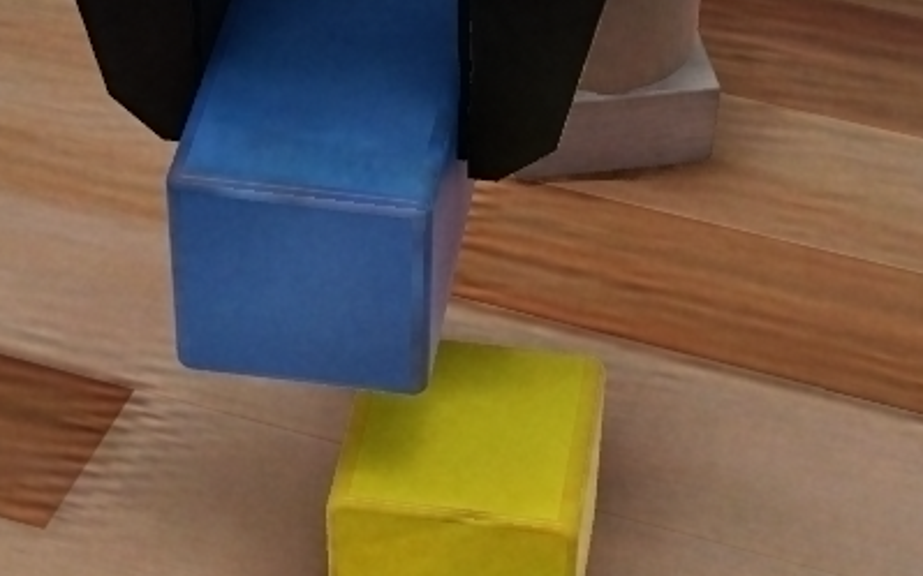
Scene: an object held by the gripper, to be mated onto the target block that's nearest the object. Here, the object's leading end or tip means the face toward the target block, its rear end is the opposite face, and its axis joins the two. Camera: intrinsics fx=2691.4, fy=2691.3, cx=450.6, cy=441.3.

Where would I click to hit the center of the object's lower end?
(347, 219)
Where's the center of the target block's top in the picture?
(470, 424)
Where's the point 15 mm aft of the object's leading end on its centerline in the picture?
(346, 122)
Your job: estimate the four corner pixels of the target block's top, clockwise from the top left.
(371, 325), (606, 352), (576, 532), (325, 501)
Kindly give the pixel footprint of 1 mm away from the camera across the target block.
5.9
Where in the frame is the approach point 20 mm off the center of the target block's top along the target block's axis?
(473, 299)
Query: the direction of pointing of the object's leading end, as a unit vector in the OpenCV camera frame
[-0.02, 0.71, 0.70]
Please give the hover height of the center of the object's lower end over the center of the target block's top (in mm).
12.1 mm
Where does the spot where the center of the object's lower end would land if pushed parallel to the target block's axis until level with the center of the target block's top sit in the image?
(348, 293)
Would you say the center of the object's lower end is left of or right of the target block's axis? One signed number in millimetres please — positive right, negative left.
-14.9
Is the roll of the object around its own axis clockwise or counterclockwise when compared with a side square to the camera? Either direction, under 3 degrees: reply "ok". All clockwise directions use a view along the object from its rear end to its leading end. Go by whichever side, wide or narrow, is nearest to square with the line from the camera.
clockwise
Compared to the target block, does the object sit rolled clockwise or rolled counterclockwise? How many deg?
counterclockwise, 0.2 degrees
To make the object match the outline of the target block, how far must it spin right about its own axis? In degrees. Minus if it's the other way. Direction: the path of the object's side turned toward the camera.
-0.2
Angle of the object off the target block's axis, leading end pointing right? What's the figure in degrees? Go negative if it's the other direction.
-0.5
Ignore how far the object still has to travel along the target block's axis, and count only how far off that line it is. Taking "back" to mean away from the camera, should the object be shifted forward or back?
forward
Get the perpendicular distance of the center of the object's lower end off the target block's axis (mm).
27.7 mm
